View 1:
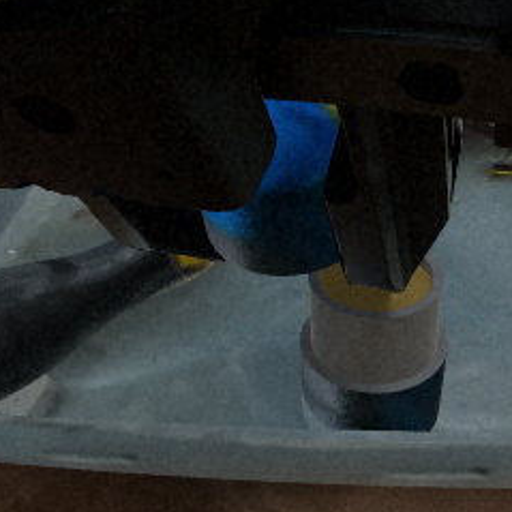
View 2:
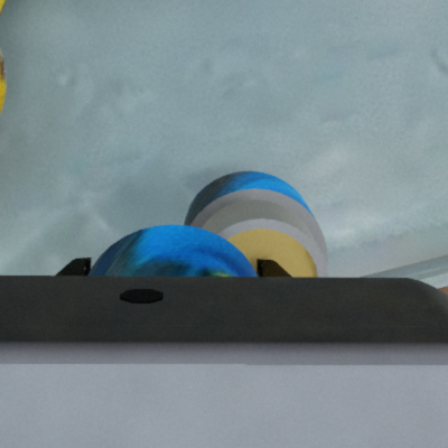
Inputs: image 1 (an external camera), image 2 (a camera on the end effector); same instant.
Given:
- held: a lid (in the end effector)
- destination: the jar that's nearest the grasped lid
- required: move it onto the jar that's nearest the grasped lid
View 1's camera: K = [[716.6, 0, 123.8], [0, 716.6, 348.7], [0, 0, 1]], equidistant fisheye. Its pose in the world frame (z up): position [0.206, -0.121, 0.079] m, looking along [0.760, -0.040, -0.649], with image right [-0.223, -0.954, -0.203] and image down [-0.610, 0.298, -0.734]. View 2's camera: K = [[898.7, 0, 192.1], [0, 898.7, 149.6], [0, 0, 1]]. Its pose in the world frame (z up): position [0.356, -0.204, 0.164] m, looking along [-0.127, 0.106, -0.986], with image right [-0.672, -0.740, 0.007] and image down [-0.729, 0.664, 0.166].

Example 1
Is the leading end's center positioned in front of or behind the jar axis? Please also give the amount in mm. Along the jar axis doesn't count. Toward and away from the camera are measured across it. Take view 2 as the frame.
2.0 mm in front

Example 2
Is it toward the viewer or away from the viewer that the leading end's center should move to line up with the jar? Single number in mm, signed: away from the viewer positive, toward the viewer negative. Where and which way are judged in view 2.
2.0

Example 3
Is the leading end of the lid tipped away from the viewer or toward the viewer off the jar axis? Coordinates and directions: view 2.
Toward

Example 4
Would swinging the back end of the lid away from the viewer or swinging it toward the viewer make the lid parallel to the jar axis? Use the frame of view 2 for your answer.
Toward

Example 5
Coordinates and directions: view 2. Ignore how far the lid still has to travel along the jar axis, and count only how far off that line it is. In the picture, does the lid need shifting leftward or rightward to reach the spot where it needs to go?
It needs shifting rightward.

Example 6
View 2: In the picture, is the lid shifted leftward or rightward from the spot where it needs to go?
It's shifted leftward.
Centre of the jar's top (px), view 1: (375, 273)
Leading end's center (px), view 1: (290, 214)
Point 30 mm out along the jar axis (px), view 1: (375, 134)
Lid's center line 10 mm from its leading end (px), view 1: (283, 176)
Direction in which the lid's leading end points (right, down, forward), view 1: [0.29, 0.58, 0.76]
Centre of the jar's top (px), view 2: (260, 285)
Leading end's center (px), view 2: (172, 303)
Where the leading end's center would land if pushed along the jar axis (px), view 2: (173, 284)
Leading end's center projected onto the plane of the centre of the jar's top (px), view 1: (294, 260)

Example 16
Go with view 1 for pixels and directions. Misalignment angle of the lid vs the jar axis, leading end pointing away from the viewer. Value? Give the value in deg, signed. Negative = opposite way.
12
